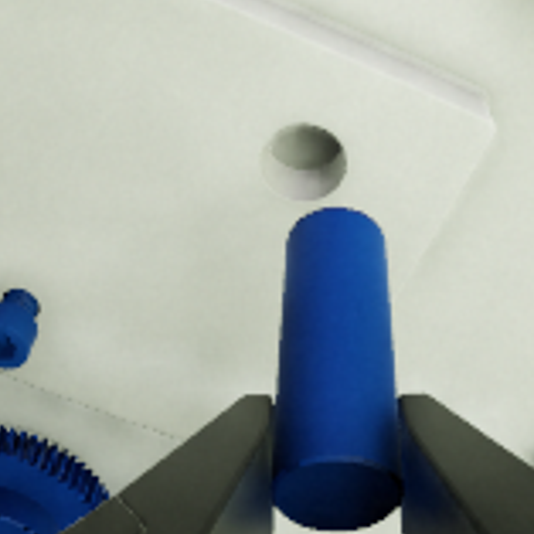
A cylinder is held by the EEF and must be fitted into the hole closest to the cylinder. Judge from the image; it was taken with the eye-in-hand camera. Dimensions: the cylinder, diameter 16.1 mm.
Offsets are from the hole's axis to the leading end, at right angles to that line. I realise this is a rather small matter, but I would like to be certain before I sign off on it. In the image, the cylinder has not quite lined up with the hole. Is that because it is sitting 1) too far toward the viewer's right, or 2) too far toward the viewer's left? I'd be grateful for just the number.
1

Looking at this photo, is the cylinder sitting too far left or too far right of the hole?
It's sitting too far right.

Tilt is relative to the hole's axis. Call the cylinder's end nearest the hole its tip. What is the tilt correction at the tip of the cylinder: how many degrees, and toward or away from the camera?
6° away from the camera

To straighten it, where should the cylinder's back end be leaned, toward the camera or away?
It should be leaned toward the camera.

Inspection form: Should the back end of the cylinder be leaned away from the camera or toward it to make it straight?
The back end should be leaned 6° toward the camera.

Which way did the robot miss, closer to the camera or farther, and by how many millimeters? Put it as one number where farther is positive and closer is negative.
-1.8 mm

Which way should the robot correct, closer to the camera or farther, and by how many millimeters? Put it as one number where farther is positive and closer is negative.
+1.8 mm
